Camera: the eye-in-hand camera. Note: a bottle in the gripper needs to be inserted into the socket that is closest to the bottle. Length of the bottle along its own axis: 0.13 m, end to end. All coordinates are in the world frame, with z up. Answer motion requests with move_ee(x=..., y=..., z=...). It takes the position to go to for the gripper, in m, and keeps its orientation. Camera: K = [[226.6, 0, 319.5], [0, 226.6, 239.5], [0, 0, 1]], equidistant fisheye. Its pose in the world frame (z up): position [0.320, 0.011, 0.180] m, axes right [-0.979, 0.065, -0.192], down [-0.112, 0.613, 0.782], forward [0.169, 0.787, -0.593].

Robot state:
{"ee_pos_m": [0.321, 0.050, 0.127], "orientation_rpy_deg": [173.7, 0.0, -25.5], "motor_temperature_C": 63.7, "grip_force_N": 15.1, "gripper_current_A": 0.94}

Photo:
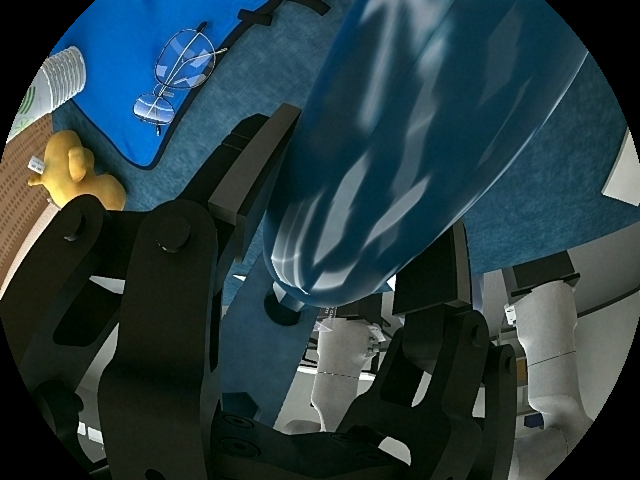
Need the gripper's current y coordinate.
0.050
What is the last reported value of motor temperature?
63.7 C
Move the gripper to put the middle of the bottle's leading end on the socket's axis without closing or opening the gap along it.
move_ee(x=0.322, y=0.050, z=0.130)
